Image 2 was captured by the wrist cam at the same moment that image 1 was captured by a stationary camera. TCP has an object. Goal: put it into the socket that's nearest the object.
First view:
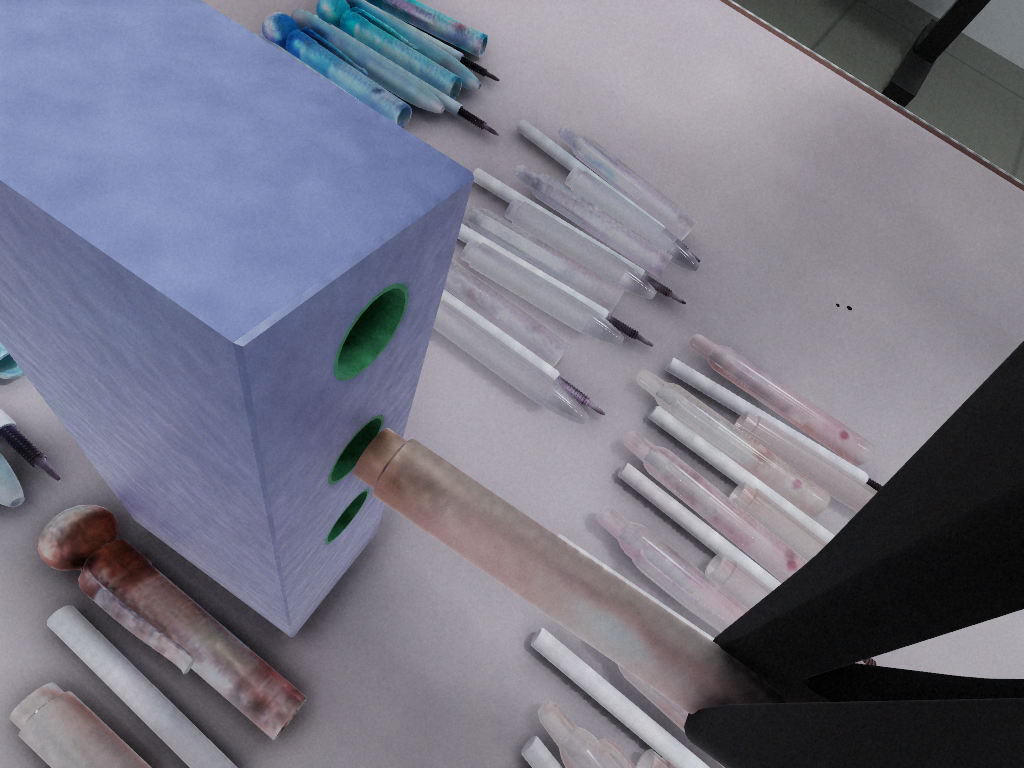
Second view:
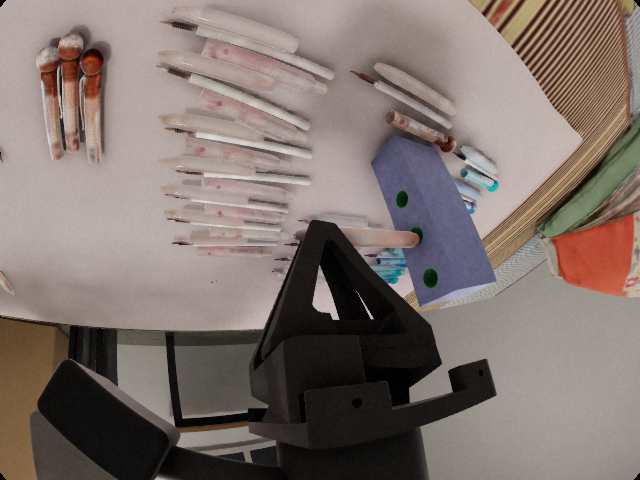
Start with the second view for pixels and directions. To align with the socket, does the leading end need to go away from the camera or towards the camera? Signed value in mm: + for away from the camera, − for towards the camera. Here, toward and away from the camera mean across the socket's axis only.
2
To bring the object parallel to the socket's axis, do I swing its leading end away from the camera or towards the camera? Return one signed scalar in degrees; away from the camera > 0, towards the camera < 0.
1
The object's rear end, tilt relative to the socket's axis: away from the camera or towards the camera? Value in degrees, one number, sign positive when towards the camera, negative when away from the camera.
-1
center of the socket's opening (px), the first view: (357, 449)
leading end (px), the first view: (371, 451)
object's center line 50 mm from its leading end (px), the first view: (632, 629)
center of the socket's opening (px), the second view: (416, 236)
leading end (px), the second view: (414, 239)
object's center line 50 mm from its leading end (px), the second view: (353, 237)
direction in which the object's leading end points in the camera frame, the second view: [0.90, 0.03, 0.43]
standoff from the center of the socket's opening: 3 mm
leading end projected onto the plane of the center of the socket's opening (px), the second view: (417, 240)
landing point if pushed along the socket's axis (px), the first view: (357, 442)
